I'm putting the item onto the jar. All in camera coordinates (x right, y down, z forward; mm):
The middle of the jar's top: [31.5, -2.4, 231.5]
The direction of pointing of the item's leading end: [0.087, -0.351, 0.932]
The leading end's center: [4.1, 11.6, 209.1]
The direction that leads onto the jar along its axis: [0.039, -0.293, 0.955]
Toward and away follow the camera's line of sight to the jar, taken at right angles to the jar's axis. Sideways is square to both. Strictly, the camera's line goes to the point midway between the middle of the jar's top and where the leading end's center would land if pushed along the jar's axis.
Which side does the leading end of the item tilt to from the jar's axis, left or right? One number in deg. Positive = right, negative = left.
3
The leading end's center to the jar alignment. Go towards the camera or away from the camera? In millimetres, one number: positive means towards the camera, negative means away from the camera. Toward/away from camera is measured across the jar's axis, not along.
3.1
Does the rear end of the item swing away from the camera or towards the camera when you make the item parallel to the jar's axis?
towards
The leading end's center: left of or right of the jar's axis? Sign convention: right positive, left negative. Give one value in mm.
-27.1
